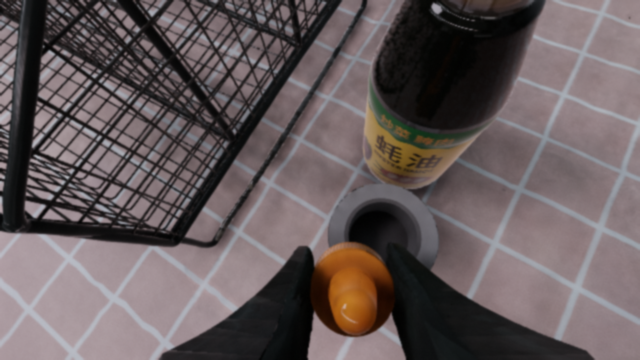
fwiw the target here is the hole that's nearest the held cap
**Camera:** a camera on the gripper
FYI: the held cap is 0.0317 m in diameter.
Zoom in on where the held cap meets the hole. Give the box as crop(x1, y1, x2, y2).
crop(200, 100, 460, 360)
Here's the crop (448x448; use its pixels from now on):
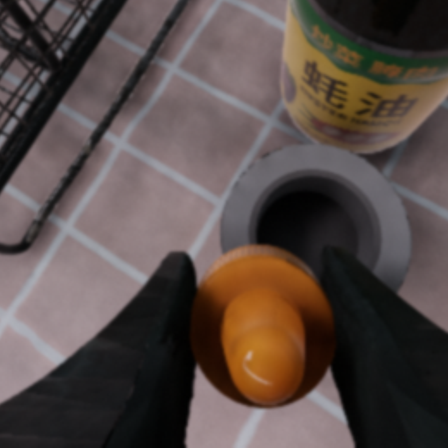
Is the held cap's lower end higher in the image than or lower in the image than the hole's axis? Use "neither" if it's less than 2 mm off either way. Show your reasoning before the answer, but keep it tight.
Bottom at (259, 311), hole at (314, 232)
Gap along the axis ≈ 14.6 mm
Pushed straight in, it lands at (259, 309)
Its miss has a component of 76.1 px down in the image
Scale that way ≈ 3.79 px/mm
Offset = 76.1 / 3.79 = 20.1 mm
So: lower
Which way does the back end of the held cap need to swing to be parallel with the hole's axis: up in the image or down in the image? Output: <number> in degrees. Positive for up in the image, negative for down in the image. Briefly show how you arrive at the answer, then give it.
Bottom at (259, 311)
30 mm back along its center line: (263, 345)
If it were straight, that would be at (259, 319)
The difference has a component of 25.5 px down in the image
At about 5.94 px/mm, that's 25.5 / 5.94 = 4.3 mm
Its back end leans asin(4.3 / 30) = 8° that way, so its bottom points up in the image
So: 8
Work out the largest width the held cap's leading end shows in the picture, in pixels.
138
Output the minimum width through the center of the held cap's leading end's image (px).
131
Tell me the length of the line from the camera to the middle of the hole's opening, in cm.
14.1 cm
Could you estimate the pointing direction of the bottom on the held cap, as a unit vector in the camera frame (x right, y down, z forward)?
[0.09, 0.15, 0.98]
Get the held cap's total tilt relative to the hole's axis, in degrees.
8
